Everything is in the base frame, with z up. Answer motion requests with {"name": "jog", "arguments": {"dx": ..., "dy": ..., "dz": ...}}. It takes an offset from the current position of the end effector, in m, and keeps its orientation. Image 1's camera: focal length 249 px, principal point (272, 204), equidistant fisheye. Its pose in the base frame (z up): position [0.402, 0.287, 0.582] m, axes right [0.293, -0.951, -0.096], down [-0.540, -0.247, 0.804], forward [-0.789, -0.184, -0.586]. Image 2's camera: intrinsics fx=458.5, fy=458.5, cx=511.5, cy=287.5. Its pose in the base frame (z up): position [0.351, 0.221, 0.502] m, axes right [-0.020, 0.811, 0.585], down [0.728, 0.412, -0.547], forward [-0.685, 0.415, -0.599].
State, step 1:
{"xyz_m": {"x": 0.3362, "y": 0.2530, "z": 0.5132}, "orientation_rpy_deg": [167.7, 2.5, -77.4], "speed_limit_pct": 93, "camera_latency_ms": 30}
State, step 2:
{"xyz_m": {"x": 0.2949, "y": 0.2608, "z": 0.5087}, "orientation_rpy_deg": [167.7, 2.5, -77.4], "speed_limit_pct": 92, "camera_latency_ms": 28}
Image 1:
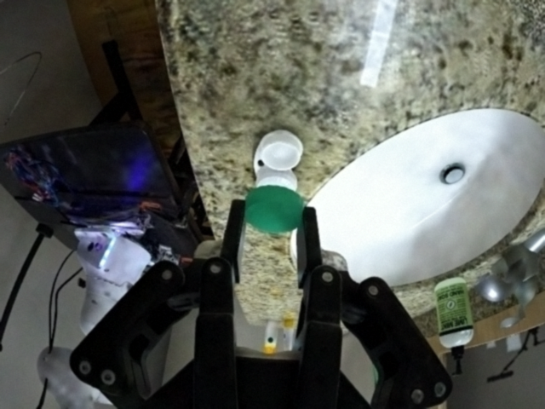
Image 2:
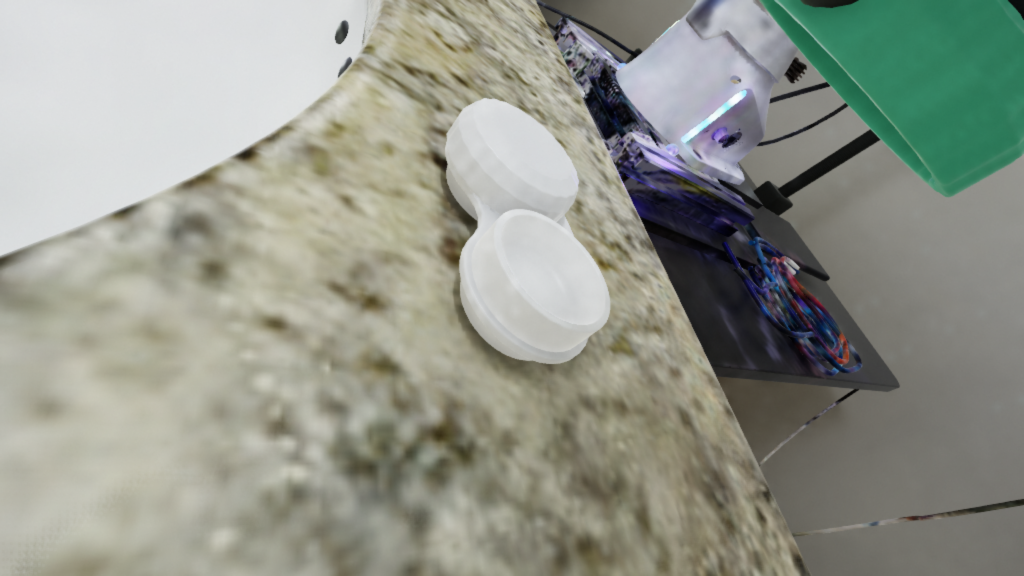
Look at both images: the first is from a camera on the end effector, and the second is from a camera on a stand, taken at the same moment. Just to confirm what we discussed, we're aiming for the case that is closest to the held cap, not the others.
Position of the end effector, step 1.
{"x": 0.3362, "y": 0.2530, "z": 0.5132}

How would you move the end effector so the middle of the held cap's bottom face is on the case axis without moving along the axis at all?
{"name": "jog", "arguments": {"dx": -0.0081, "dy": -0.0020, "dz": 0.0000}}

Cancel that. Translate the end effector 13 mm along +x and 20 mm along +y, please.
{"name": "jog", "arguments": {"dx": 0.0130, "dy": 0.0200, "dz": 0.0000}}
